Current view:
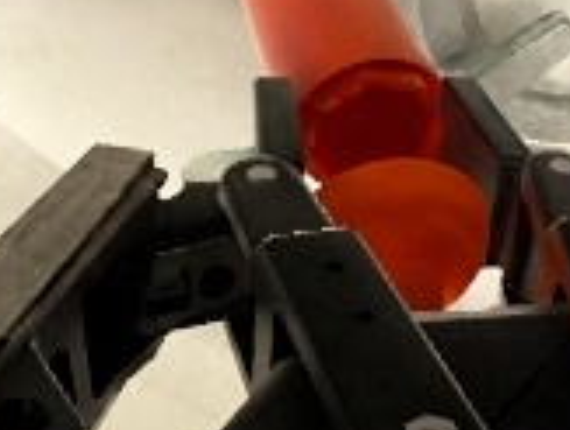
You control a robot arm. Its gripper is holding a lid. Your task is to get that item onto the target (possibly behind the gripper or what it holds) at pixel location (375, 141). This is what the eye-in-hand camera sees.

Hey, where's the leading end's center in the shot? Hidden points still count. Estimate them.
(388,235)
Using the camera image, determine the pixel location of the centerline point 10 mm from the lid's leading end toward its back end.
(397,278)
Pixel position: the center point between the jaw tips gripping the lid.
(361,120)
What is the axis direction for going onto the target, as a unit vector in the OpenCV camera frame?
[-0.06, -0.55, 0.83]
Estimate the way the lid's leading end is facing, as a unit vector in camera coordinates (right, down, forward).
[-0.01, -0.56, 0.83]
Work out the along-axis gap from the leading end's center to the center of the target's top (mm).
28.6 mm
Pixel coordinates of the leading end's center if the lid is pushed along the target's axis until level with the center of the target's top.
(358,136)
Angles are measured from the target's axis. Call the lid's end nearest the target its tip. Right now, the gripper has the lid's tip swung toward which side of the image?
Right
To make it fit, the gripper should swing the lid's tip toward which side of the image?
Left
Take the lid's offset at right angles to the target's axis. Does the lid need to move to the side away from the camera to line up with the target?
Yes
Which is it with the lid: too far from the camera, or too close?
Too close to the camera, 2.6 mm.
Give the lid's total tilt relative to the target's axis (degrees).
3°
